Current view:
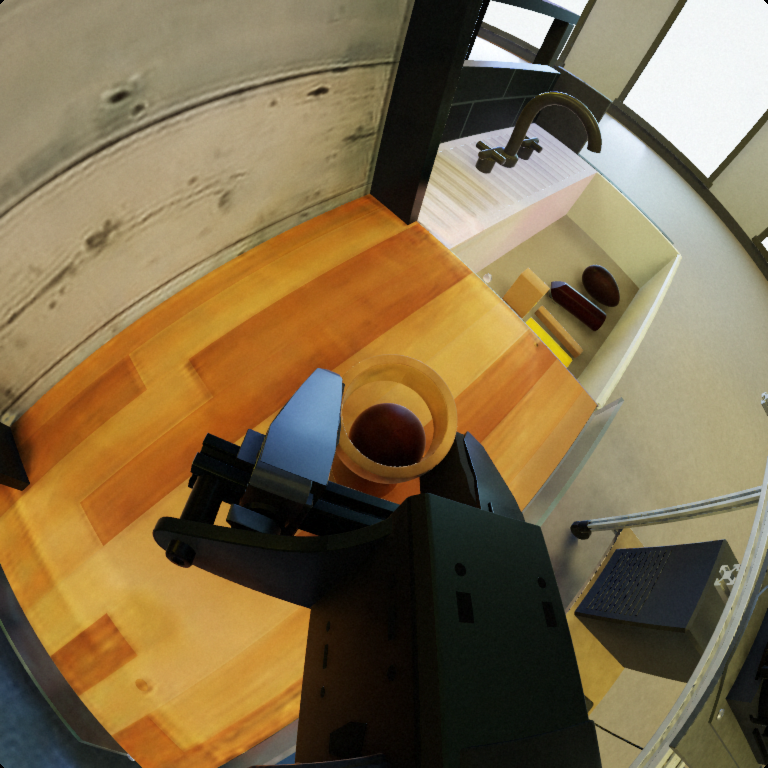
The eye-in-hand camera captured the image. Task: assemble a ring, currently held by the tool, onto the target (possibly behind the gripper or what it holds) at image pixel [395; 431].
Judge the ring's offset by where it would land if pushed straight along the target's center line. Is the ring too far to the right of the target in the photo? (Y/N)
N
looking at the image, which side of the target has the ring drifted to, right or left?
left
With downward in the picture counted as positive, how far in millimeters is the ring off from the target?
-1.0 mm
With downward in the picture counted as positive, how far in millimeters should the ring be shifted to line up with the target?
+1.0 mm
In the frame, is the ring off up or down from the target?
up
